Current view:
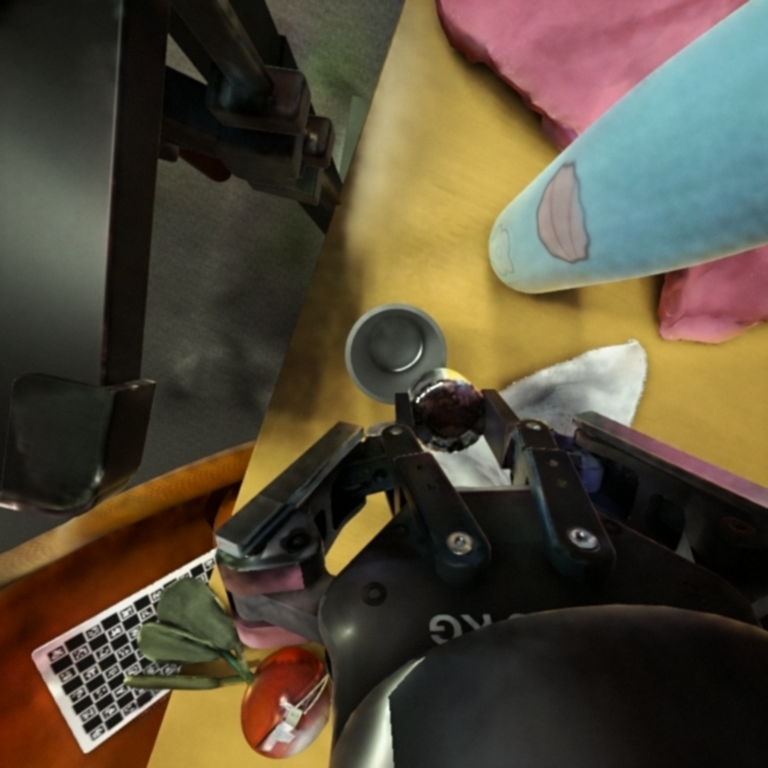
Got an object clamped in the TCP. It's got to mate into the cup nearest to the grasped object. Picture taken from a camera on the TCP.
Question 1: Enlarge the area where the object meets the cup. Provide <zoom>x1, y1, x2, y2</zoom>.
<zoom>250, 250, 540, 540</zoom>
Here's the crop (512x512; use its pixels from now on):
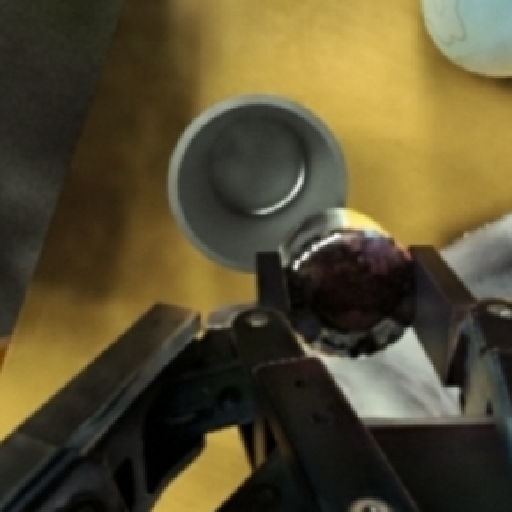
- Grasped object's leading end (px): (335, 267)
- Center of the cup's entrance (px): (257, 186)
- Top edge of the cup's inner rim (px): (258, 103)
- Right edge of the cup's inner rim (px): (339, 186)
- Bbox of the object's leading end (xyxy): [275, 208, 395, 323]
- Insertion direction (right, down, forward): [0.03, -0.20, 0.98]
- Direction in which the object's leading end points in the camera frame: [0.03, -0.21, 0.98]
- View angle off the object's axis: 17 degrees
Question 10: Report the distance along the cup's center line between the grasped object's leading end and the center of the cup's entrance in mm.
Can't tell exactly from nearly end-on: probably 0 to 20 mm. A side view would settle it.
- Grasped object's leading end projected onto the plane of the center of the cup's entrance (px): (332, 261)
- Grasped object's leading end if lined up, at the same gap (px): (257, 189)
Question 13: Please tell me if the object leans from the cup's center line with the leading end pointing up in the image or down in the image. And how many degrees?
0 degrees
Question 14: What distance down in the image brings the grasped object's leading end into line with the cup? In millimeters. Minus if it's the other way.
-24.7
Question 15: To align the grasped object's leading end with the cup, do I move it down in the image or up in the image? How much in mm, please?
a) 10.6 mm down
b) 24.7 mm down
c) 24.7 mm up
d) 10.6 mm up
c
